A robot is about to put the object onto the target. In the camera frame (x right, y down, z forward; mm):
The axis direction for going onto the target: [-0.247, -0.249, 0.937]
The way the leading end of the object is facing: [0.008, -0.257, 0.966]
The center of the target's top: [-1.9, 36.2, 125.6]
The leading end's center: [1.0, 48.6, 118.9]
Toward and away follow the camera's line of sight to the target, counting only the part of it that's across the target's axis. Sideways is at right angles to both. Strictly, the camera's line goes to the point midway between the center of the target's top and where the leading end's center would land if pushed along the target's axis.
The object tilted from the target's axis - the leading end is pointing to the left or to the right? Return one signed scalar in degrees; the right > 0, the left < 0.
14
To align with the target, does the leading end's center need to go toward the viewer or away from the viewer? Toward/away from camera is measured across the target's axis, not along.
Toward
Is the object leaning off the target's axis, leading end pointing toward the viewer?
No
